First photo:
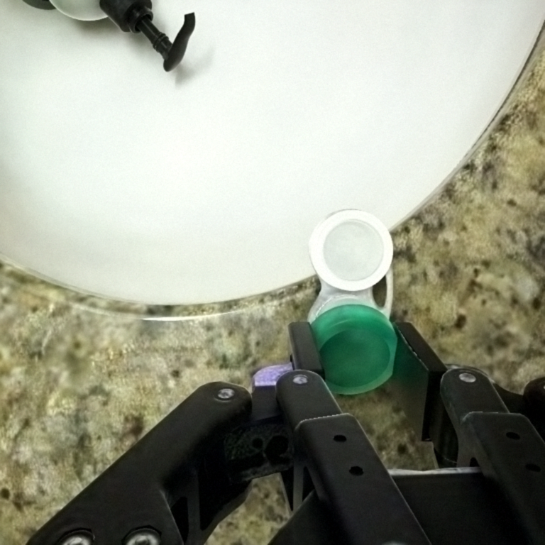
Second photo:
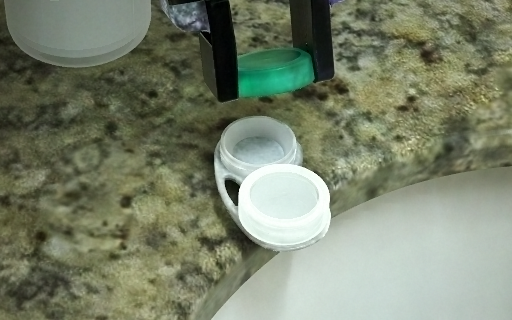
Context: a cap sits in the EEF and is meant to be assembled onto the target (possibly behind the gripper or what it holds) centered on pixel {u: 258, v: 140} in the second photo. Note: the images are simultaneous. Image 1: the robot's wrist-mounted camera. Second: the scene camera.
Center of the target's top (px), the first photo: (349, 330)
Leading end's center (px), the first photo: (348, 342)
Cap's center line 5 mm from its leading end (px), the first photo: (351, 351)
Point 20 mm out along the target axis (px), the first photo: (359, 337)
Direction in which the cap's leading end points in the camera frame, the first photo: [-0.04, -0.47, 0.88]
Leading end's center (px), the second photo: (270, 84)
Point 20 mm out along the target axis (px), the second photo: (259, 97)
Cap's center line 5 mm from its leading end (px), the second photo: (268, 70)
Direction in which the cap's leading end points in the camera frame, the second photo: [0.15, 0.94, 0.30]
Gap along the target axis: 24 mm
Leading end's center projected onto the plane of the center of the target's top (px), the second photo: (269, 135)
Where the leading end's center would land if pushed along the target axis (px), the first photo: (337, 332)

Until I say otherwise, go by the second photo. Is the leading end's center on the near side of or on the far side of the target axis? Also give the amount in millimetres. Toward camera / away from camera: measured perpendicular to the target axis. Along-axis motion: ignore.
Far side, 2 mm

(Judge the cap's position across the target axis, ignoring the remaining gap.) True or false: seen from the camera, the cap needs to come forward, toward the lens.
True

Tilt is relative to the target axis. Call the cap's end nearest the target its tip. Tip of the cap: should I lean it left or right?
Left.

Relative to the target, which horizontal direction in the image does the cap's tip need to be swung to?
Left

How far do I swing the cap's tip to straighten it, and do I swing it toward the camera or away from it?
26°, away from the camera

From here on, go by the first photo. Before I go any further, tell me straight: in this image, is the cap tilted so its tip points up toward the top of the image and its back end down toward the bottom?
Yes

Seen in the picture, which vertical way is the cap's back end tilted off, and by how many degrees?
Down, 28°
